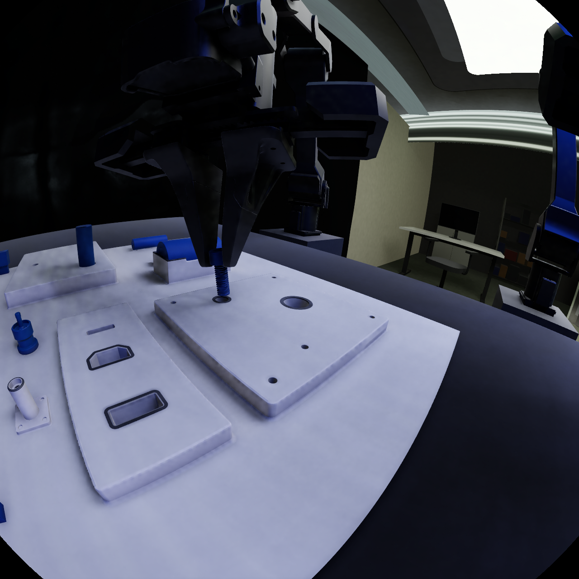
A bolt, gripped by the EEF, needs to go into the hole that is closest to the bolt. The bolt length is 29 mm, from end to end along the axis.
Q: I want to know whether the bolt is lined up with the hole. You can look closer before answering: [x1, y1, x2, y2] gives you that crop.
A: [160, 230, 260, 330]
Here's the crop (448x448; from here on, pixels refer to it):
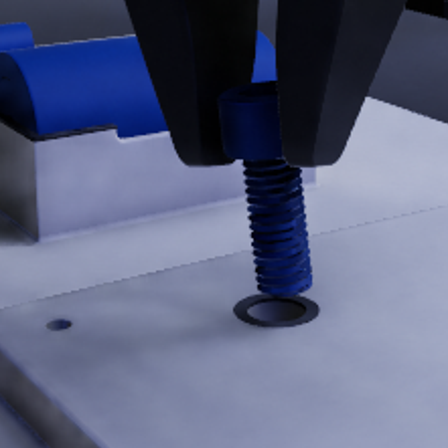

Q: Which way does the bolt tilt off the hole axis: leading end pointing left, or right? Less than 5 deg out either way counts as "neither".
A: Right

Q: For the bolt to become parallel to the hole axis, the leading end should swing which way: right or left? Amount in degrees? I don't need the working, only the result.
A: Left, 7 deg

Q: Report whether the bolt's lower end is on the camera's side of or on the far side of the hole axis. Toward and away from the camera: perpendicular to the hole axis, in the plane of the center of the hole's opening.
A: Camera's side
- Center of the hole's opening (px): (276, 309)
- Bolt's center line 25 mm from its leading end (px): (266, 115)
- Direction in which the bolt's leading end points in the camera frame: [0.02, 0.93, 0.37]
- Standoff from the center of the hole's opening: 0.0051 m
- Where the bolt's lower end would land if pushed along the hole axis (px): (285, 319)
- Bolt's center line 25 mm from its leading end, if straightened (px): (288, 115)
